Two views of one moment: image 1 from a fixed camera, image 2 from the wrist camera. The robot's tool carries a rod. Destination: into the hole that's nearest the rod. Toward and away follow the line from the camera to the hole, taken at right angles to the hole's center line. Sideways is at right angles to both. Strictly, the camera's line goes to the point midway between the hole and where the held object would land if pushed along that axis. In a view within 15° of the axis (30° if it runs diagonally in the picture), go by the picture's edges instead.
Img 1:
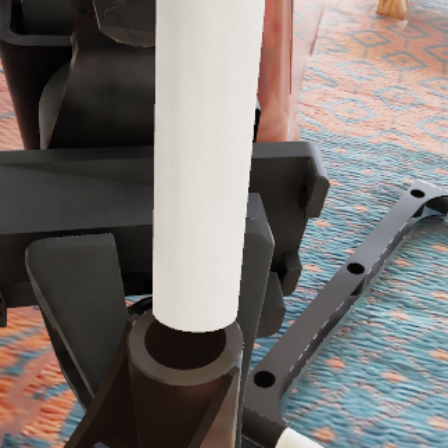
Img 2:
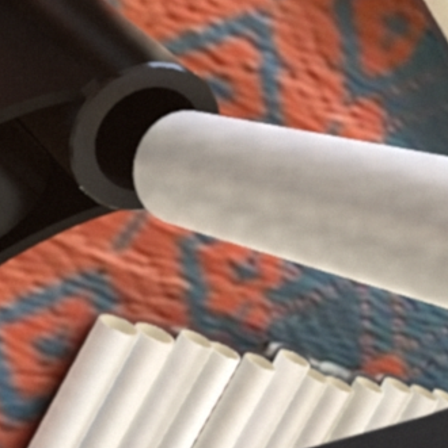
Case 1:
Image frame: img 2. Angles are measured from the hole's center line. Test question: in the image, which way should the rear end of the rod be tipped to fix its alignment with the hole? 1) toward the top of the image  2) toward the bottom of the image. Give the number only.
2
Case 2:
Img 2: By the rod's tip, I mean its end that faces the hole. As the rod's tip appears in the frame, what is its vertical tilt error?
Tip tilted down
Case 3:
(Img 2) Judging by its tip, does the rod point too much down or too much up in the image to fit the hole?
down
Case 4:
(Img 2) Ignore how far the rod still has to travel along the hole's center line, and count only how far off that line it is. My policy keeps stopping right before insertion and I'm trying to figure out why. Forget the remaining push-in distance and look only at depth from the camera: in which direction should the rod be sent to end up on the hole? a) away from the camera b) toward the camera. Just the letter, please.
b
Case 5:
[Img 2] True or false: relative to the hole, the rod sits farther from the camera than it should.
True
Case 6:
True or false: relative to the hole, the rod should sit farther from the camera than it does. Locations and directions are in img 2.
False
